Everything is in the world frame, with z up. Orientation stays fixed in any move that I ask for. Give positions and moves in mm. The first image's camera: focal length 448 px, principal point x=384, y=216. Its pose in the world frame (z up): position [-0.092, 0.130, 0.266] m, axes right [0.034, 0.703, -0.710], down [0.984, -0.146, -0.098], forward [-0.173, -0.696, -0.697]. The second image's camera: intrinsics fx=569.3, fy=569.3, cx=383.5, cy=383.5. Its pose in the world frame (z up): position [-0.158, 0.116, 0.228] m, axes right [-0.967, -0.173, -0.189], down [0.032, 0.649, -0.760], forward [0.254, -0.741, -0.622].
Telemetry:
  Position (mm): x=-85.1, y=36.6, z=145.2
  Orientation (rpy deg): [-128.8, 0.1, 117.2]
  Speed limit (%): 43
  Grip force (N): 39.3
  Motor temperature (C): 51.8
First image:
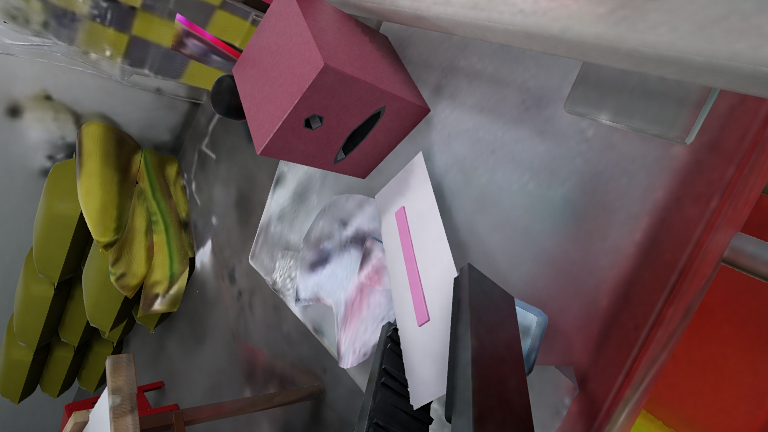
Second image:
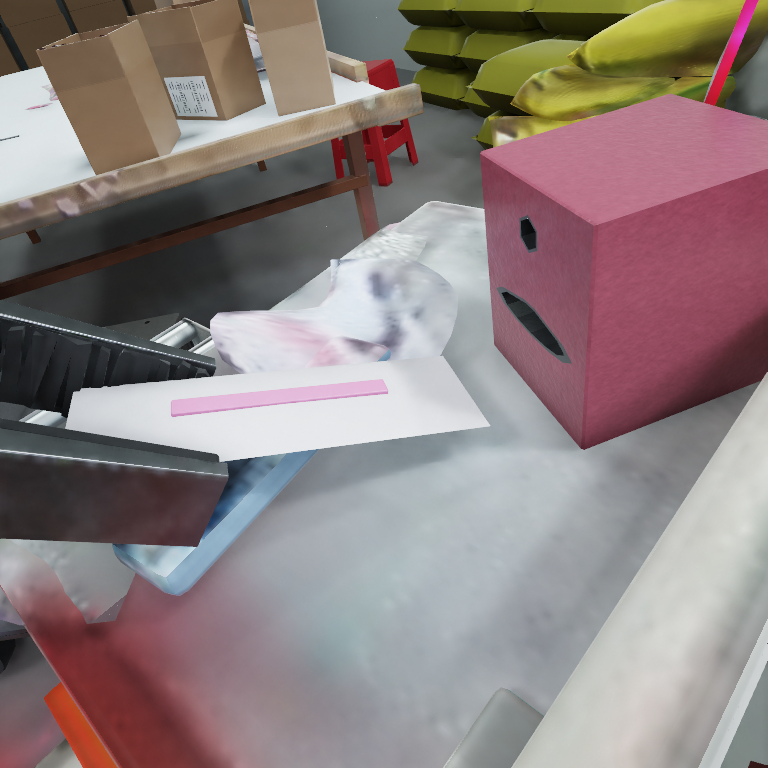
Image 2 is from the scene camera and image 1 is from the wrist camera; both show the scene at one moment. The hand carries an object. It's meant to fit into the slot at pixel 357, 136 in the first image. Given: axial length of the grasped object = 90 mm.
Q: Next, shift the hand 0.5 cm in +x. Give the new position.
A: x=-80.1, y=36.6, z=145.2
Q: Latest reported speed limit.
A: 43%
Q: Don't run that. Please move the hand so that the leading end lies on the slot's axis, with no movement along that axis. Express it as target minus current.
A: x=0.5, y=-0.9, z=12.7
